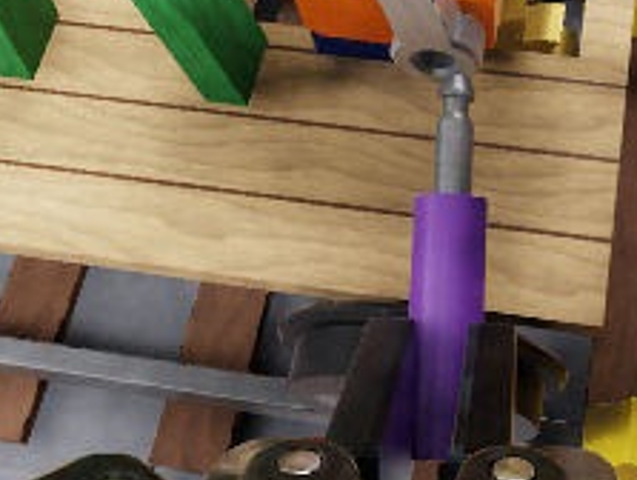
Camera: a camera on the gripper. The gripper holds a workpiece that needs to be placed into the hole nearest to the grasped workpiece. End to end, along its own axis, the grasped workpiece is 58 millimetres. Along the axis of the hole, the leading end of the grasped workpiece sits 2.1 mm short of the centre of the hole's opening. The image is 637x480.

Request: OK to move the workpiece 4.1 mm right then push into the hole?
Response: Not yet. That move goes the wrong way. Swing the workpiece's back end 7.6 deg left and 10.5 deg closer to the camera, pivoting on its leading end. Move the workpiece 4.1 mm left. Then slide it straight in.
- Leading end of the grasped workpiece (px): (457,77)
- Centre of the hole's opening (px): (434,62)
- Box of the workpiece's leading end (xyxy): [441, 72, 473, 82]
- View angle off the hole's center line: 62.0 deg
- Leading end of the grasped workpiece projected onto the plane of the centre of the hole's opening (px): (459,65)
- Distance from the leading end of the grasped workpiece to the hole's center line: 4.1 mm
